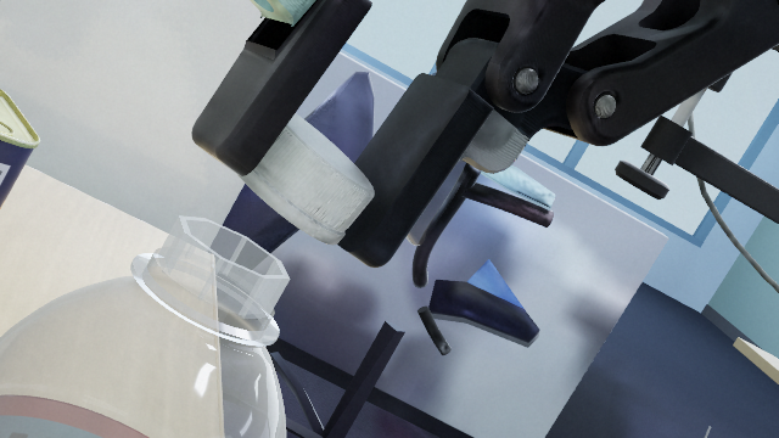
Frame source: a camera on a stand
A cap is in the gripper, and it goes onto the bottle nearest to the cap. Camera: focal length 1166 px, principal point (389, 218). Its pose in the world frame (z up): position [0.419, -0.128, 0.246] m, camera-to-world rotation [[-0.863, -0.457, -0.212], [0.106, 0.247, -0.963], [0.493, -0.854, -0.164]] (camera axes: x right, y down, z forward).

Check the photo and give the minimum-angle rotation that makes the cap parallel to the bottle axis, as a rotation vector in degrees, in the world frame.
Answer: [1, 11, 0]
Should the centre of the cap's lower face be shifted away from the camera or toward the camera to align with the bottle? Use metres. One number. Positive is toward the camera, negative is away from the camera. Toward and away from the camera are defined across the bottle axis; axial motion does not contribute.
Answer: 0.0035
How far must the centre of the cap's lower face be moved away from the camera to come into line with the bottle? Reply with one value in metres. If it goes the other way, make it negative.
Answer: -0.0035
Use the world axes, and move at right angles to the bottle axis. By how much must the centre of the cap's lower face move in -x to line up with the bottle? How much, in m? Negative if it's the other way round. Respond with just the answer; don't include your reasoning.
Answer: -0.0027
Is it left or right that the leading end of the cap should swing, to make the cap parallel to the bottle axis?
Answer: right
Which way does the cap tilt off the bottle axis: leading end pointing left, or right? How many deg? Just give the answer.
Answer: left, 12°
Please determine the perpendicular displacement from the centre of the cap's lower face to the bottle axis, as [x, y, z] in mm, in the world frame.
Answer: [2.7, 3.2, 0.0]
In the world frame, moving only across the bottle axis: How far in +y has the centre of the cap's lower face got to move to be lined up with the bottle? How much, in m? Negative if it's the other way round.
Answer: 0.0032
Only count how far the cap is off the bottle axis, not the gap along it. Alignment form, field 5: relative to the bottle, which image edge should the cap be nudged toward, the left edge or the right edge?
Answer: Left edge
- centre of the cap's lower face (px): (278, 193)
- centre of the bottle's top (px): (234, 247)
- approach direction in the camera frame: [-0.49, 0.85, 0.16]
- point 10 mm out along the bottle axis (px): (260, 201)
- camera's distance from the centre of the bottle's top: 21.9 cm
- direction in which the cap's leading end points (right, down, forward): [-0.66, 0.74, 0.14]
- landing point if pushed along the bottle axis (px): (247, 249)
